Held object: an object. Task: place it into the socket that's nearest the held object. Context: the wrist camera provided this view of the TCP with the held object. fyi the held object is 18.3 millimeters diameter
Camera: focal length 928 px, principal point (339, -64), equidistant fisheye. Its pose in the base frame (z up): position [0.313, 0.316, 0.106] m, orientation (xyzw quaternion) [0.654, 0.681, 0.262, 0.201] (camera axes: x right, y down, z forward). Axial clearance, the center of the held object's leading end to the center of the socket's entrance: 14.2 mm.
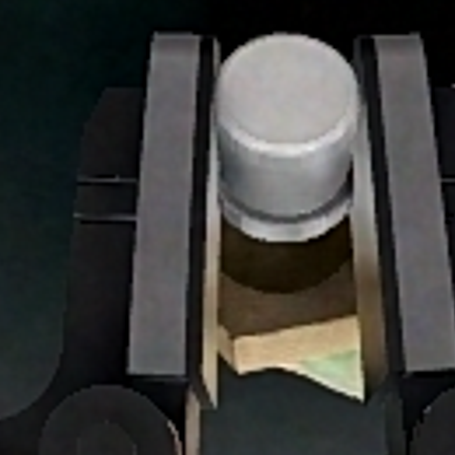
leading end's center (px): (283, 173)
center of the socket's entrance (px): (278, 215)
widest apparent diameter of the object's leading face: 154 px
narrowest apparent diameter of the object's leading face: 134 px
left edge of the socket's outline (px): (195, 208)
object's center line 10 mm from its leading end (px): (284, 132)
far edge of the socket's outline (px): (283, 140)
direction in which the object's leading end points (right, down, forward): [-0.07, 0.67, 0.74]
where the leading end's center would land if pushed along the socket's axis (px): (280, 212)
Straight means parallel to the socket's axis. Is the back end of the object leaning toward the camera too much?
No
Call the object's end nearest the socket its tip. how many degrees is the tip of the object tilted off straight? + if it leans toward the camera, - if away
+6°
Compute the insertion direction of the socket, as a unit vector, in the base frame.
[0.96, 0.00, -0.27]
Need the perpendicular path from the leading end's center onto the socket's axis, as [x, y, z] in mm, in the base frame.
[0.1, -0.3, 0.3]
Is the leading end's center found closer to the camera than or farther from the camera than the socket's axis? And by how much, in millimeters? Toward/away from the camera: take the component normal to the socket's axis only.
0.4 mm farther
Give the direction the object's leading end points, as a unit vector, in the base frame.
[0.99, 0.01, -0.17]
